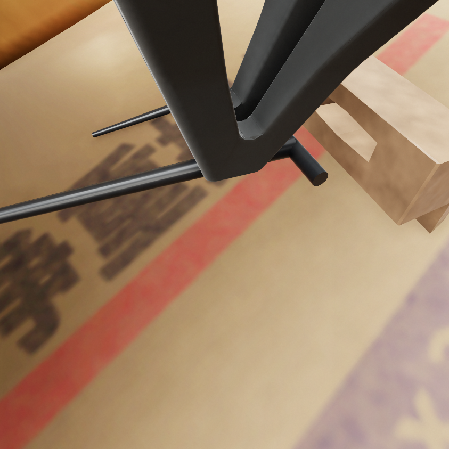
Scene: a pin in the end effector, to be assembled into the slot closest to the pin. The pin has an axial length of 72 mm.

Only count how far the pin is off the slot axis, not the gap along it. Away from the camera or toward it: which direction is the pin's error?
Toward the camera.
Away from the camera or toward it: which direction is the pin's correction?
Away from the camera.
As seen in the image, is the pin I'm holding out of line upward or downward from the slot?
downward
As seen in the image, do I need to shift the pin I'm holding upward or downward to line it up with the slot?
upward
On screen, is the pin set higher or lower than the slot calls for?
lower
